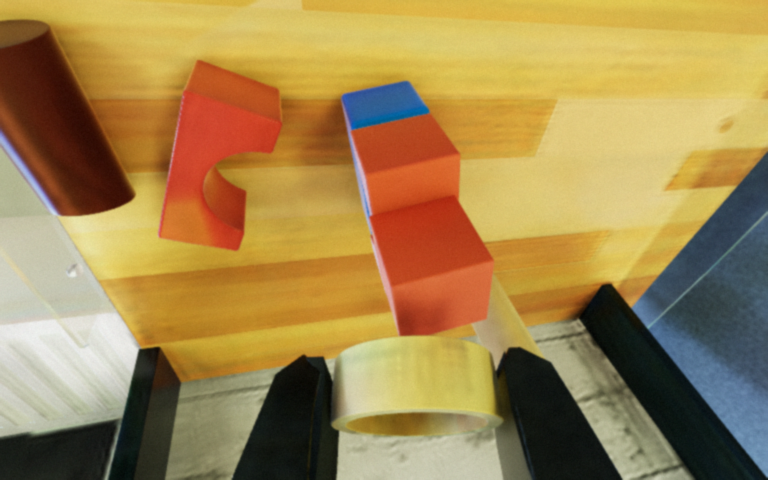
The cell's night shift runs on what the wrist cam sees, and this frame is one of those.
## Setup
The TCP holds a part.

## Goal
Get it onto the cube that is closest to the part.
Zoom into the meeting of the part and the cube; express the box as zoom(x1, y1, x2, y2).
zoom(210, 130, 560, 480)
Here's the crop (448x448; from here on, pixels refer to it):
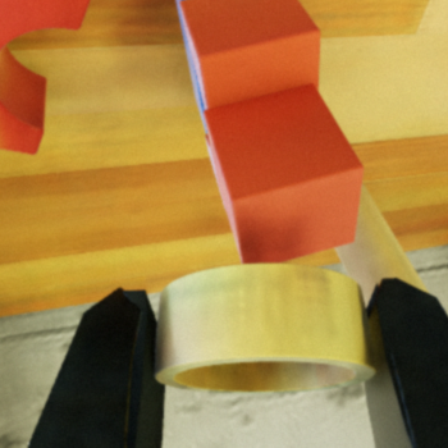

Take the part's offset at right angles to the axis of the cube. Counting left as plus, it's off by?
13.8 mm

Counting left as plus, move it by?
-13.8 mm

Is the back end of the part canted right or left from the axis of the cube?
Left

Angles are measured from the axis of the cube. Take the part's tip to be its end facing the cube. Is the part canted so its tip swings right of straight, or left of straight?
Right

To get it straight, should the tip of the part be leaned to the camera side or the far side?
Lean it 7.9° to the far side.

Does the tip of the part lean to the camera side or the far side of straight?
It leans to the camera side, by 7.9°.
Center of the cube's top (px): (300, 225)
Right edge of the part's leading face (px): (362, 290)
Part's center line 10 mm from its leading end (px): (262, 351)
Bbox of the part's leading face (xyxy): [159, 262, 361, 324]
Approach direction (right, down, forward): [-0.23, -0.67, 0.71]
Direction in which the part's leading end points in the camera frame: [-0.01, -0.82, 0.58]
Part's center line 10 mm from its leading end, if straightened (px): (274, 346)
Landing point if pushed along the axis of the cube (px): (241, 241)
